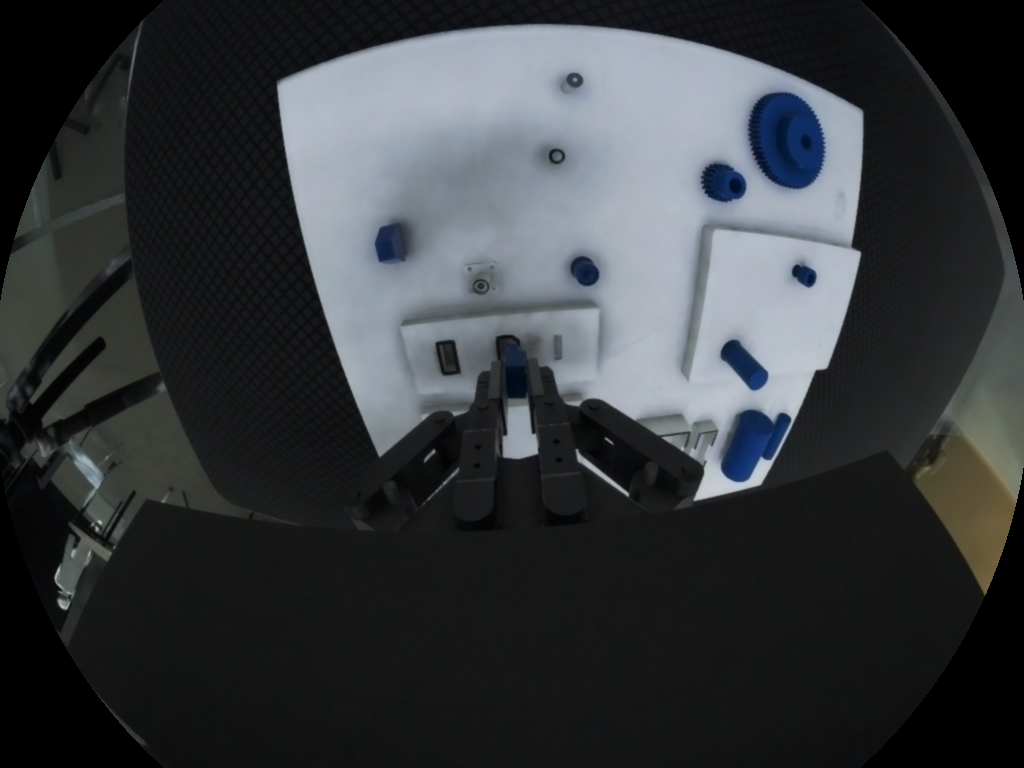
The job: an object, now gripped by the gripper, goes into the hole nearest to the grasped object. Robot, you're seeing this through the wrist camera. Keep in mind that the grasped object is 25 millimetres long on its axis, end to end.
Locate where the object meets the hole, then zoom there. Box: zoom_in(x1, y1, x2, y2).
zoom_in(470, 300, 570, 400)
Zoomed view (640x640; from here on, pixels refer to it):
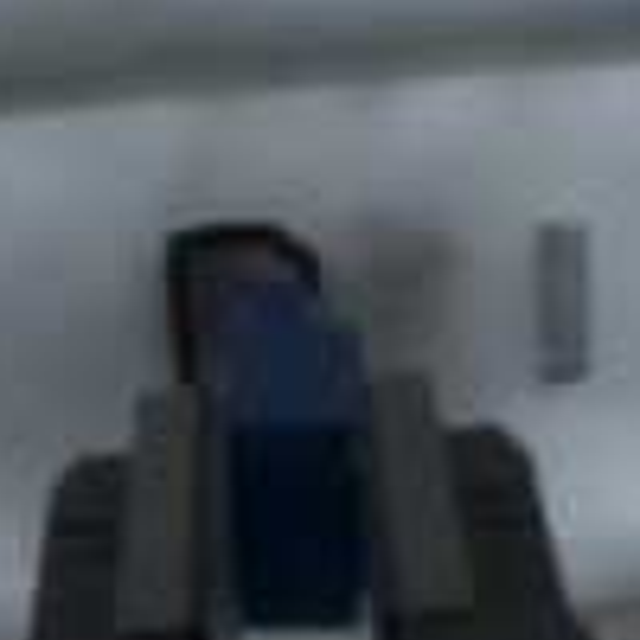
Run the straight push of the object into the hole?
No. Move the object 3.0 mm left. Then push it straight in.
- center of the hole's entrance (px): [250, 335]
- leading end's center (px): [285, 369]
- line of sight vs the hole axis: 30 deg
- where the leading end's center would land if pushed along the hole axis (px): [282, 336]
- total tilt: 1 deg
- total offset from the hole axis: 3.0 mm
